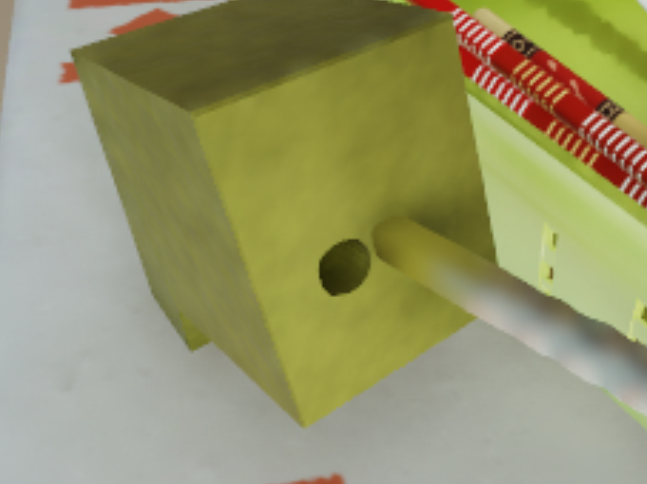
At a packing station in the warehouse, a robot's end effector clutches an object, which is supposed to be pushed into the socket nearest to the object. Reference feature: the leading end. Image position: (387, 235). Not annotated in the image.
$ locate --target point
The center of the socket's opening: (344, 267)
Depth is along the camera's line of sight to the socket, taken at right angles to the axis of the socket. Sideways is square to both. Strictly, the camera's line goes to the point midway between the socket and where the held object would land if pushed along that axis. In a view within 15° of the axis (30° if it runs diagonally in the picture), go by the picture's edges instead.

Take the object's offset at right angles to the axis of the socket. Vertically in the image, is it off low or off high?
High
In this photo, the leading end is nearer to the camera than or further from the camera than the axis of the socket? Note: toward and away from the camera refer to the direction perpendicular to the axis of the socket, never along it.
further
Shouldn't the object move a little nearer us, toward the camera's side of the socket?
Yes
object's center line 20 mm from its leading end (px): (488, 292)
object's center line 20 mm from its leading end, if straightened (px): (488, 290)
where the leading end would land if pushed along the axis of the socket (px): (381, 232)
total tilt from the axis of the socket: 1°
